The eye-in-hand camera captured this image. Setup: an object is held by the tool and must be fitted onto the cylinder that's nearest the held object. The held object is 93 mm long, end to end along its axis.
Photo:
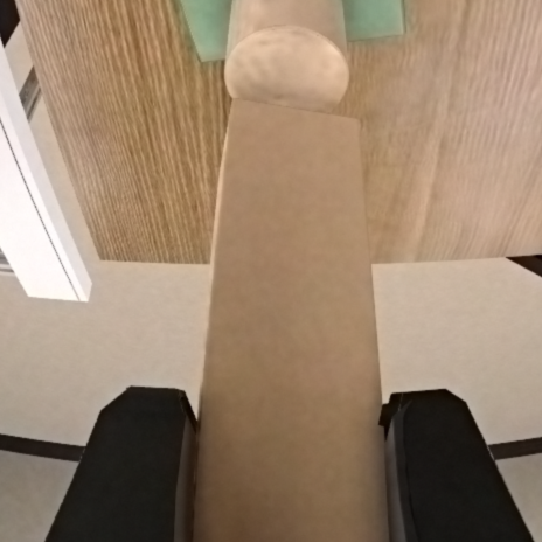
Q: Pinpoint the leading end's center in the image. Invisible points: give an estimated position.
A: (287, 139)
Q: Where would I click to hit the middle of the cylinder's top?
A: (287, 80)
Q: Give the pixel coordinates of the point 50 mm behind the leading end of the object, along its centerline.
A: (289, 335)
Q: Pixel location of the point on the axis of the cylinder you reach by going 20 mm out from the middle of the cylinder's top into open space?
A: (286, 141)
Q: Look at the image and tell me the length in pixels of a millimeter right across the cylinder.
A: 4.3
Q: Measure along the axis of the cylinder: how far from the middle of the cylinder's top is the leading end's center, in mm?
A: 12.8 mm
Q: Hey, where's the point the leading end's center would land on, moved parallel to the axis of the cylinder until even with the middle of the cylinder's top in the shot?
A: (287, 101)
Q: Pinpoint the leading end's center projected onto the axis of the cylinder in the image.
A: (286, 118)
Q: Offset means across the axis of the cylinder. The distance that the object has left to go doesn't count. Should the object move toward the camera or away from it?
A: toward
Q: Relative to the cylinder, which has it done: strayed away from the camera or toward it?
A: away
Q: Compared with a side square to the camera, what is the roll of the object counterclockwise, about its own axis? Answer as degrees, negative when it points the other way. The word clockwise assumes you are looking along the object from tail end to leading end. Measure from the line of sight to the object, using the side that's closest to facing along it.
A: -12
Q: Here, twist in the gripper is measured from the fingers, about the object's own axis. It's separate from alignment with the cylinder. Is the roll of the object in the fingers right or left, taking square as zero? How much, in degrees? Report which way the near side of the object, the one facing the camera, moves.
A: right, 13 degrees
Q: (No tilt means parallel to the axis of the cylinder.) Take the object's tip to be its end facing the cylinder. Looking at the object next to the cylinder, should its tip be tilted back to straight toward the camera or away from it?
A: Its tip should be tilted back toward the camera.
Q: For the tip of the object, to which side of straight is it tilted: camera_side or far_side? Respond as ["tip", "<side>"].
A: ["tip", "far_side"]
